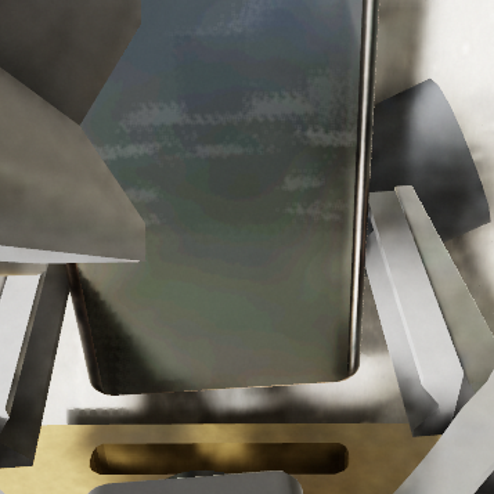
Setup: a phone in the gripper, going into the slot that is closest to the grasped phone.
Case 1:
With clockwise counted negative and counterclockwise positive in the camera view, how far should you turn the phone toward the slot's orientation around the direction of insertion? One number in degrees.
-5°
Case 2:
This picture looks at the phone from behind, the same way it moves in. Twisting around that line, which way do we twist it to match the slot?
Clockwise.
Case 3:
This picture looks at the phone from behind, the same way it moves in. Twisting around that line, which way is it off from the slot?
Counterclockwise.
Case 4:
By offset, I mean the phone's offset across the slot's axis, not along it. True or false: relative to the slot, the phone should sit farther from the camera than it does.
False
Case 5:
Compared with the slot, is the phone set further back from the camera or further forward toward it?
Further back
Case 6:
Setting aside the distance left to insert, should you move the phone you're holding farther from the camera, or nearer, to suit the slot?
Nearer
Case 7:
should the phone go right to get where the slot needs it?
no
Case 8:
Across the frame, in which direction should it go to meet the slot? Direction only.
left
